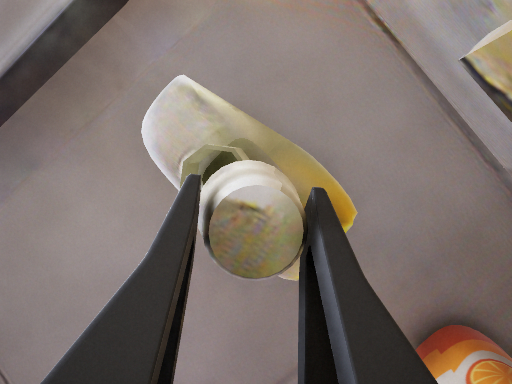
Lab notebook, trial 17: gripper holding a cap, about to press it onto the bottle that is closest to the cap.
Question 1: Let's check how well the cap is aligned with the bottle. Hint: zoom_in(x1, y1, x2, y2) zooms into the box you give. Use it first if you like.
zoom_in(160, 30, 420, 290)
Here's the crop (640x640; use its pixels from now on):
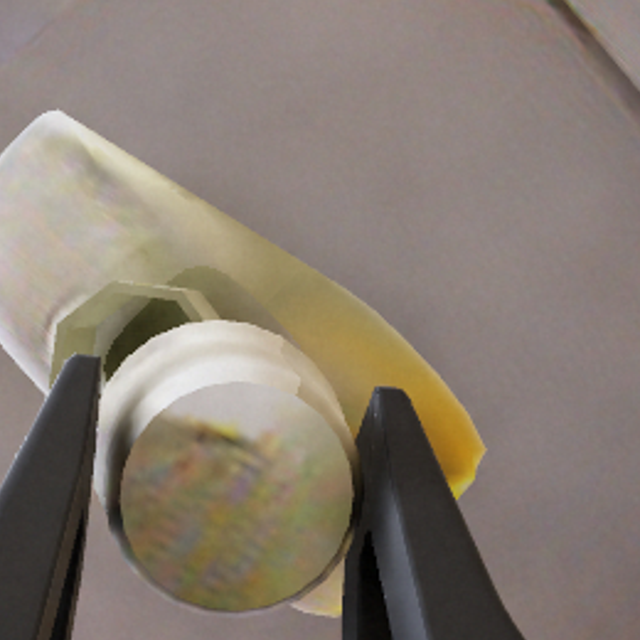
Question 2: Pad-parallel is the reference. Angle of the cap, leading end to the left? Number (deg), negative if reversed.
2.1
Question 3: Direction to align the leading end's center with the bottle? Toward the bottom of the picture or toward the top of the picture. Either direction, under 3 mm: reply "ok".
up
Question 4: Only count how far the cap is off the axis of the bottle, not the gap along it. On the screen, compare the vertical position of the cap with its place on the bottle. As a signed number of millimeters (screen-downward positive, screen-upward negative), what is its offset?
+8 mm
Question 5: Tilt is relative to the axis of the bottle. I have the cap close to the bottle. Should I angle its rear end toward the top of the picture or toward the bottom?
Top
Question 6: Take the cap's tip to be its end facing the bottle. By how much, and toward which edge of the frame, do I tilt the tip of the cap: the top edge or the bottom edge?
3.9° toward the bottom edge
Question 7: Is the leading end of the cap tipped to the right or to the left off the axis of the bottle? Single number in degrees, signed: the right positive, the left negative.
-9.9
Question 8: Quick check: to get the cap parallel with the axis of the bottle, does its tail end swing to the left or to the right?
left
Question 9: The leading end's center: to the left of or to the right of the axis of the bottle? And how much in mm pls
right, 13 mm
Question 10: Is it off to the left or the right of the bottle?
right
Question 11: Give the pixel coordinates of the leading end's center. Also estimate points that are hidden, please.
[217, 446]
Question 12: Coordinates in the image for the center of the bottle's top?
[136, 370]
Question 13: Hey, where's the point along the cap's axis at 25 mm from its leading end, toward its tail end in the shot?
[236, 493]
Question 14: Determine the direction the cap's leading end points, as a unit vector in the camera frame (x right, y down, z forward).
[-0.09, -0.15, 0.98]
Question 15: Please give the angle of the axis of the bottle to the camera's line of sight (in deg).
10.0 degrees
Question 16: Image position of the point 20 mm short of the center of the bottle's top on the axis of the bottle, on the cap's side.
[108, 380]
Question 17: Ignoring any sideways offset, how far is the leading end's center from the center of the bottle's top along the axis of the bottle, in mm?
Hard to tell when looking along the axis: about 11 to 29 mm. A side view would settle it.
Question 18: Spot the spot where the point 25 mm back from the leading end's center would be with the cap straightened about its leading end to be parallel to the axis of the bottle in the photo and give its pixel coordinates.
[192, 476]
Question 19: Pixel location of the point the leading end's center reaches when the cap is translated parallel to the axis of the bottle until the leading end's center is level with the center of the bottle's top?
[231, 429]
